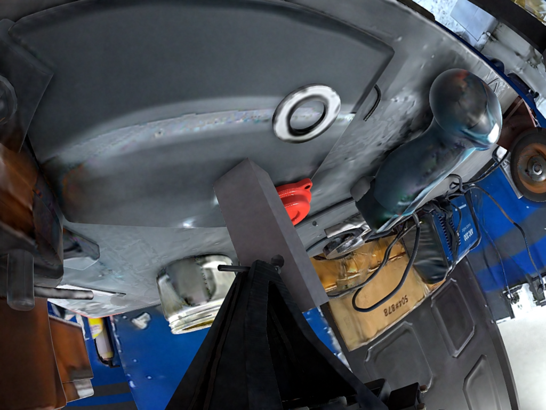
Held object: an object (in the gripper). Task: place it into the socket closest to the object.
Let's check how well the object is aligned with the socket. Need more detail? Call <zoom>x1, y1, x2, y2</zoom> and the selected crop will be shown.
<zoom>220, 240, 320, 340</zoom>
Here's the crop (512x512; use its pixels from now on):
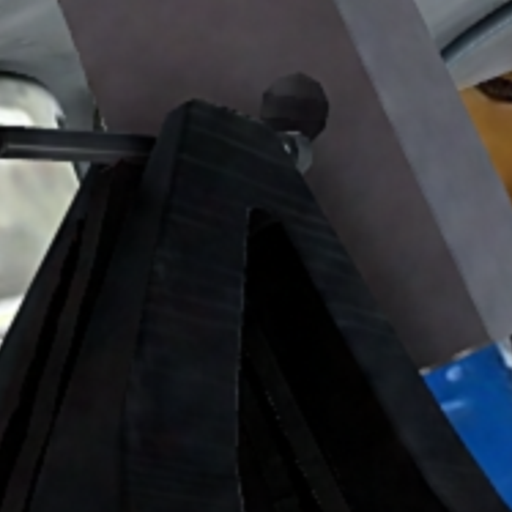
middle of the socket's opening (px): [293, 110]
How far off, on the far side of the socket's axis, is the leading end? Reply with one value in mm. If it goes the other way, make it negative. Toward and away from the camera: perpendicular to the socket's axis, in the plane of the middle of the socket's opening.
-1.8
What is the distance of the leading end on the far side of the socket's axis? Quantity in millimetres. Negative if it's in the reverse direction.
-1.8
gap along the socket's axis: 2.4 mm
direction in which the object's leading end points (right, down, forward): [0.62, 0.22, 0.75]
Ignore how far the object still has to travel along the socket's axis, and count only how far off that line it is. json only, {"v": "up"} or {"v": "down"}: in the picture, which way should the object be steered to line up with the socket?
{"v": "up"}
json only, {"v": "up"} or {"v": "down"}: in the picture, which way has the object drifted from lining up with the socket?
{"v": "down"}
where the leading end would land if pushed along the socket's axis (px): [307, 154]
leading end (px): [297, 153]
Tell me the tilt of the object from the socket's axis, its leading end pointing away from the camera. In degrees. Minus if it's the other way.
-12
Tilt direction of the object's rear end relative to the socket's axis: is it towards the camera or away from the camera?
away
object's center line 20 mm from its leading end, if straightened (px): [193, 150]
